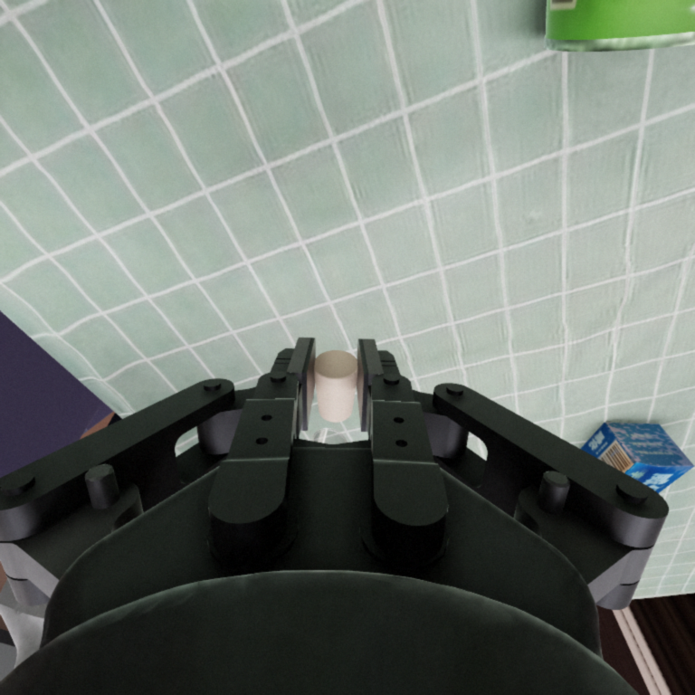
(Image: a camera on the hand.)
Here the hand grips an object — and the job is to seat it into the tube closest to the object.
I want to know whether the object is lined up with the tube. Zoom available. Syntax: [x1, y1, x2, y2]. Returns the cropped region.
[260, 320, 420, 480]
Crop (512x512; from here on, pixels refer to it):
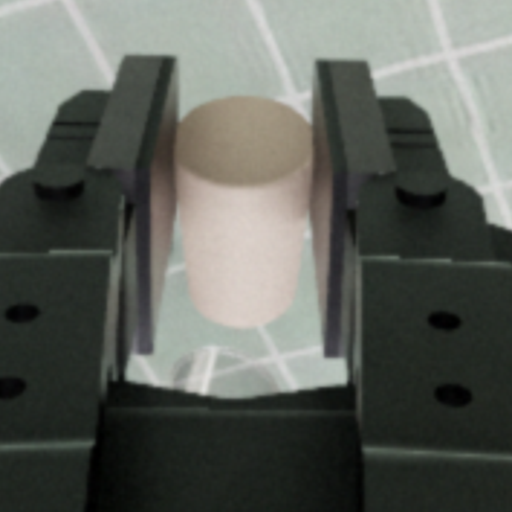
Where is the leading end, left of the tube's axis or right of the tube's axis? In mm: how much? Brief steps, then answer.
Leading end at (242, 288), tube at (223, 396)
Gap along the axis ≈ 25.9 mm
Pushed straight in, it lands at (209, 393)
Its miss has a component of 14.0 px left
Scale that way ≈ 6.4 px/mm
Offset = 14.0 / 6.4 = 2.2 mm
Answer: left, 2.2 mm
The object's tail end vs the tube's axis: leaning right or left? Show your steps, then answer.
Leading end at (242, 288)
20 mm back along its center line: (243, 183)
If it were straight, that would be at (272, 192)
The difference has a component of 30.1 px left
At about 7.54 px/mm, that's 30.1 / 7.54 = 4.0 mm
Its tail end leans asin(4.0 / 20) = 12° that way, so its leading end points right
Answer: left
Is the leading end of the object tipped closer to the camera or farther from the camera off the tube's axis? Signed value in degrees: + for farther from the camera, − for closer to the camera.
-1
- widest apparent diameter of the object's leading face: 109 px
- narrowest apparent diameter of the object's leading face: 81 px
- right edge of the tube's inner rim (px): (275, 413)
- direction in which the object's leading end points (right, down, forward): [-0.03, 0.79, 0.61]
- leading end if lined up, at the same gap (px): (257, 291)
